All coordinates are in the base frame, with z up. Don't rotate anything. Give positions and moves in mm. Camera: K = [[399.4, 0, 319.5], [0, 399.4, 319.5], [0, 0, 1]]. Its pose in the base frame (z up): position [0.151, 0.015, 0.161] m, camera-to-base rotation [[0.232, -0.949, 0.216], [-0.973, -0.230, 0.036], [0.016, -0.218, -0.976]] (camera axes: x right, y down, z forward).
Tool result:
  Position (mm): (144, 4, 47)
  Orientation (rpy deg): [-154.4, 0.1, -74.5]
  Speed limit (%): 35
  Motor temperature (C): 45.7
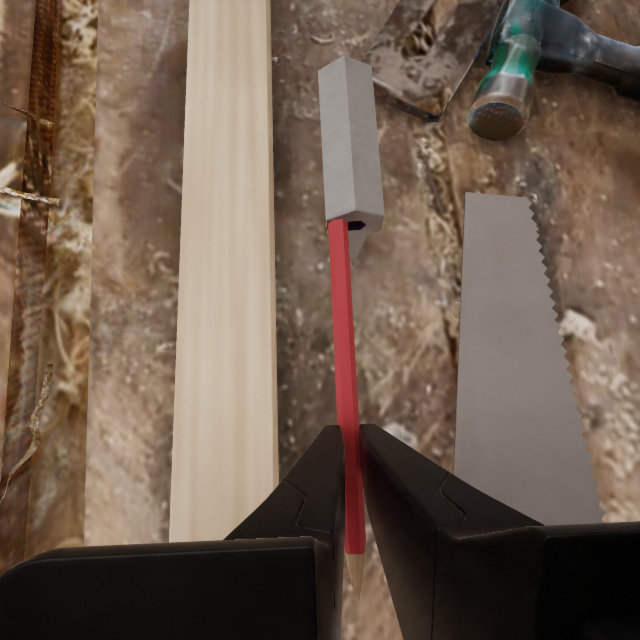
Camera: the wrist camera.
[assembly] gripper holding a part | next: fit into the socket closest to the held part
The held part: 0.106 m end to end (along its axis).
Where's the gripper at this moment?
(144, 4, 47)
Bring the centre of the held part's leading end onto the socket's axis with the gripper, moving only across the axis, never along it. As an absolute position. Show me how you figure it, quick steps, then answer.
Now at (144, 4, 47)
Move by (2, -6, -7)
x: 144 + 2 = 146
y: 4 - 6 = -2
z: 47 - 7 = 40
Final answer: (146, -2, 40)
